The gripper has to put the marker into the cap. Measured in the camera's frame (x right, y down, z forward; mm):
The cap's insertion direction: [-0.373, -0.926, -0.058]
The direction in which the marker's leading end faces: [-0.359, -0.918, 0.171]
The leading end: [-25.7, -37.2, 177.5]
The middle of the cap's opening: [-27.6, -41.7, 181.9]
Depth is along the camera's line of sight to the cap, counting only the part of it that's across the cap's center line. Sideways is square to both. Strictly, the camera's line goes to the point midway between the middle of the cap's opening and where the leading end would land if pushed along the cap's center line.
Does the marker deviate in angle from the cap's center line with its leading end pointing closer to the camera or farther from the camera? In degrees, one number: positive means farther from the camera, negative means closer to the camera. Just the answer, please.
13.1
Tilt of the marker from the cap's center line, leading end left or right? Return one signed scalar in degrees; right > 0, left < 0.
1.3
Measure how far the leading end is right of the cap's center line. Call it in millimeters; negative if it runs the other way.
0
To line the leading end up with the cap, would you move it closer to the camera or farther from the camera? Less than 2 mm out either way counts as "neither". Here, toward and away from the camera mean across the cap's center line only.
Farther
